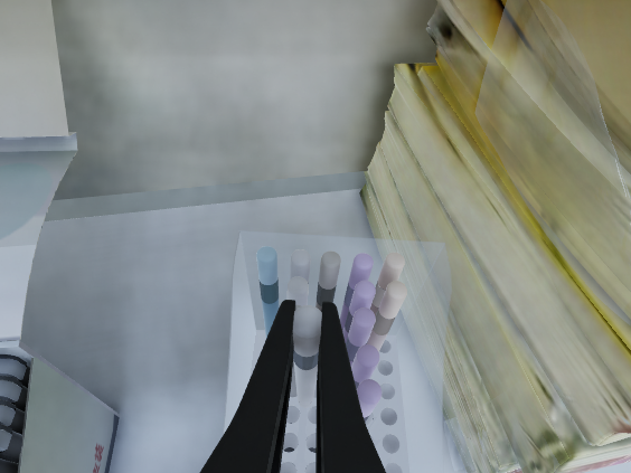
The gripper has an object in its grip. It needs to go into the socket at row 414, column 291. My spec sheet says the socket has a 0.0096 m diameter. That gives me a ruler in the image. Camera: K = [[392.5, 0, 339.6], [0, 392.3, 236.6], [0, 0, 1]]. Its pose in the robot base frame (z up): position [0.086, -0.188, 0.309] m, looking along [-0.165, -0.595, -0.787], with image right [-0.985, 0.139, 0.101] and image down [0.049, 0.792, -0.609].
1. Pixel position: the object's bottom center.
(305, 399)

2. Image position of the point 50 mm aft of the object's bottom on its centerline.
(306, 383)

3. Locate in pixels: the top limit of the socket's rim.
(291, 404)

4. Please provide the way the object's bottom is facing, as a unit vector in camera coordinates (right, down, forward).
[-0.08, 0.50, 0.86]

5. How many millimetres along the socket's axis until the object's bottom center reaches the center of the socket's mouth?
Unclear when looking along the axis: roughly 0 to 18 mm. A side view would settle it.

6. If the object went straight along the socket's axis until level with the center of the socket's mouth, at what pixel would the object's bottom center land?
(305, 403)

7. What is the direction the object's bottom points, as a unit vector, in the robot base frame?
[-0.04, -0.13, -0.99]

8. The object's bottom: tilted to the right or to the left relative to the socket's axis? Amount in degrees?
right, 1.1 degrees

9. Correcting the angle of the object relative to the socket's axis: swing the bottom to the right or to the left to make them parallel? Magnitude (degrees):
left, 1.1 degrees

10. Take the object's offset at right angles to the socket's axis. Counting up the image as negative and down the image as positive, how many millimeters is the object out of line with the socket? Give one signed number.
-6 mm

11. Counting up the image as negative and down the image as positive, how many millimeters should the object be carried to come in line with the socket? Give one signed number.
+6 mm

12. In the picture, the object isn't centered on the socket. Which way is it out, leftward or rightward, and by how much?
Rightward, 7 mm

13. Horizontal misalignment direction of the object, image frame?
right

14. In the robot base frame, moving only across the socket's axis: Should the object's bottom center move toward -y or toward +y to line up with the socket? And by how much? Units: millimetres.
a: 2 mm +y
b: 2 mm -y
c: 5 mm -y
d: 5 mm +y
d

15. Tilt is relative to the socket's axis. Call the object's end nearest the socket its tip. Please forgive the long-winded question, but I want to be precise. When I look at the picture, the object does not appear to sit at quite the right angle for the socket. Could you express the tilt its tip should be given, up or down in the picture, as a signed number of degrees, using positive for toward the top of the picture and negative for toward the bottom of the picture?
-7.5°

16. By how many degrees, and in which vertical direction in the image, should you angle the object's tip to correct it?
7.5° down

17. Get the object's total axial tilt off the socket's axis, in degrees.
7.6 degrees
